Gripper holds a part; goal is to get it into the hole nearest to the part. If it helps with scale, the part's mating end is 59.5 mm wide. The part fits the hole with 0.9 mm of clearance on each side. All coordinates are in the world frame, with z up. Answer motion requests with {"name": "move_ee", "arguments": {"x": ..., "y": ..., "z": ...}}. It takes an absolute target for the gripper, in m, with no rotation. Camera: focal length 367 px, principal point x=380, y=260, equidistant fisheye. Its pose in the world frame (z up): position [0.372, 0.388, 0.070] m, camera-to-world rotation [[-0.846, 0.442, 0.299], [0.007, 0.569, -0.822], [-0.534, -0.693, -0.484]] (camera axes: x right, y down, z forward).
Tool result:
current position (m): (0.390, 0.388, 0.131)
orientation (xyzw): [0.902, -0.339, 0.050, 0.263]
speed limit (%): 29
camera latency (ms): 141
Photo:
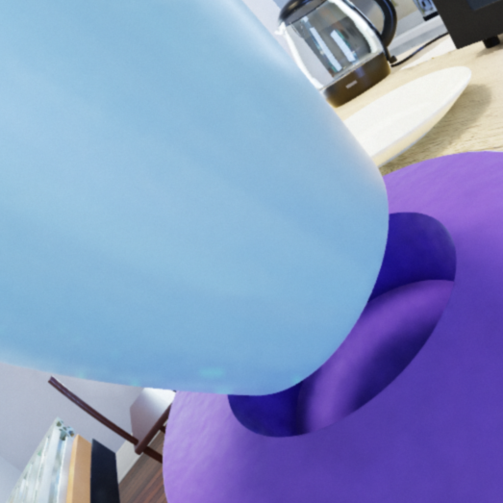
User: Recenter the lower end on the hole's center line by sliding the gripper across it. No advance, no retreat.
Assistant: {"name": "move_ee", "arguments": {"x": 0.390, "y": 0.388, "z": 0.131}}
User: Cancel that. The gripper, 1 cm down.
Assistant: {"name": "move_ee", "arguments": {"x": 0.390, "y": 0.388, "z": 0.121}}
